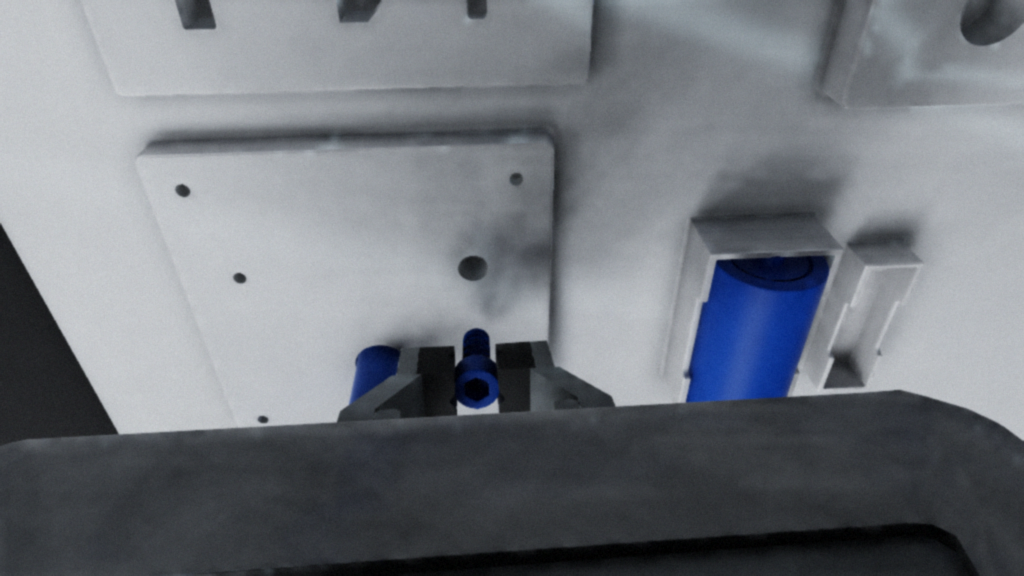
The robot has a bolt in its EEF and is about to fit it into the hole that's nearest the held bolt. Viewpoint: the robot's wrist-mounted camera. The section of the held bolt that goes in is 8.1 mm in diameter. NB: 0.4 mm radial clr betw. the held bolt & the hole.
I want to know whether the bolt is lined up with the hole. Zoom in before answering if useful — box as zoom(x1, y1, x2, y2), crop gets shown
zoom(360, 210, 590, 440)
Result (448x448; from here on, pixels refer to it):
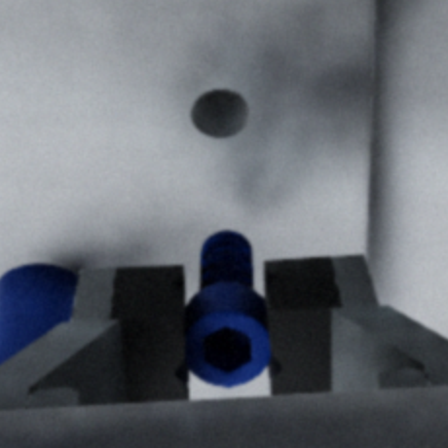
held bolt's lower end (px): (226, 251)
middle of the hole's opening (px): (220, 114)
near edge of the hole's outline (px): (220, 90)
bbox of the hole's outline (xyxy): [192, 90, 249, 137]
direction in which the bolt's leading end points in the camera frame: [-0.06, -0.41, 0.91]

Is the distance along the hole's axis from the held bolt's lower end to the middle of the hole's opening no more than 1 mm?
no
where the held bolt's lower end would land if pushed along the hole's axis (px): (225, 213)
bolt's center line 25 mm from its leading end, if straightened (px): (228, 366)

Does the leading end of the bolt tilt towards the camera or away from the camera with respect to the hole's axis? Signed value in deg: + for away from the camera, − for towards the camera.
12

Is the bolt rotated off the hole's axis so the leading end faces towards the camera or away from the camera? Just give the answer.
away

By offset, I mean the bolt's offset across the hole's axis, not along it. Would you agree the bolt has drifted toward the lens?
No

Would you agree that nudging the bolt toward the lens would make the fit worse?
No

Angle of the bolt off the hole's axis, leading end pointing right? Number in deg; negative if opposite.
0
